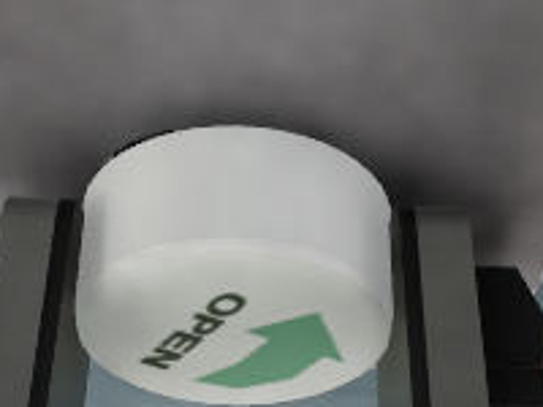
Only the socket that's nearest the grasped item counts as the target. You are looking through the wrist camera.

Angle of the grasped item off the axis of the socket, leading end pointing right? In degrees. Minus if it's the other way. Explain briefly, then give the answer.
Leading end at (237, 221)
10 mm back along its center line: (234, 304)
If it were straight, that would be at (222, 302)
The difference has a component of 12.5 px right
At about 10.0 px/mm, that's 12.5 / 10.0 = 1.2 mm
Its back end leans asin(1.2 / 10) = 7° that way, so its leading end points left
Answer: -7

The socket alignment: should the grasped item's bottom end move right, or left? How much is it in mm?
right, 0.4 mm

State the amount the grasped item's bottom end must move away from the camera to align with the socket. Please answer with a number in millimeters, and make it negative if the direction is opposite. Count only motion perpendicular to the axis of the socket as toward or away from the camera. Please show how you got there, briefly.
Leading end at (237, 221), socket at (240, 225)
Gap along the axis ≈ 2.1 mm
Pushed straight in, it lands at (240, 205)
Its miss has a component of 19.9 px towards the camera
Scale that way ≈ 5.37 px/mm
Offset = 19.9 / 5.37 = 3.7 mm
Answer: 3.7

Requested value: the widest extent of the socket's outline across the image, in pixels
307 px

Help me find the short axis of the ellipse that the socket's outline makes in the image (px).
175 px

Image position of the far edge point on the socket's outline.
(225, 303)

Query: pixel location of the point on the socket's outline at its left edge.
(89, 198)

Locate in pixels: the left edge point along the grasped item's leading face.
(82, 209)

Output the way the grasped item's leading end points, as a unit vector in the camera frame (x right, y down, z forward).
[0.01, -0.83, 0.55]

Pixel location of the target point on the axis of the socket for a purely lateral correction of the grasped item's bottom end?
(237, 241)

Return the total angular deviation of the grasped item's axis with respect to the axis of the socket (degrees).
7 degrees
